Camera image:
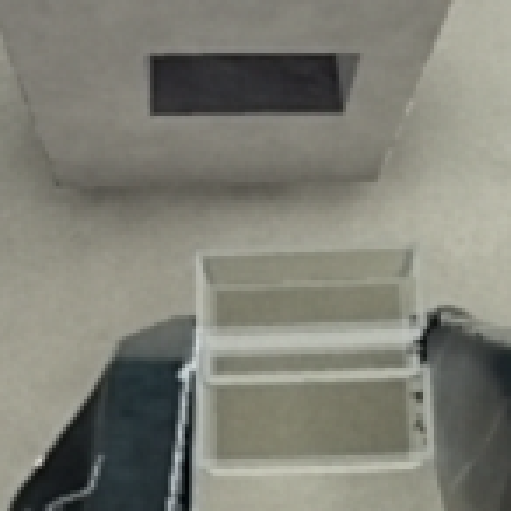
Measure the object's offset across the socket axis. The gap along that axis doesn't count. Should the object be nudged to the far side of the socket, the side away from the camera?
No
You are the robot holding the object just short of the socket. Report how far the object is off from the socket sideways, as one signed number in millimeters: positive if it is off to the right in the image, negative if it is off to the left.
+6.3 mm
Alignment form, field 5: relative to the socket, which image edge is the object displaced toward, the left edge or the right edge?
Right edge
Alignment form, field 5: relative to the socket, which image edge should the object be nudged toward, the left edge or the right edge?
Left edge
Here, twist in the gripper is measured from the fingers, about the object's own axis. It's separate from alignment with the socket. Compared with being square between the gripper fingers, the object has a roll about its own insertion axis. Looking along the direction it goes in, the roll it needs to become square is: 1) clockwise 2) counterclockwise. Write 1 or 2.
1
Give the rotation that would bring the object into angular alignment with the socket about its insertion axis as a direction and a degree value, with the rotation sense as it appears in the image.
clockwise 7 deg
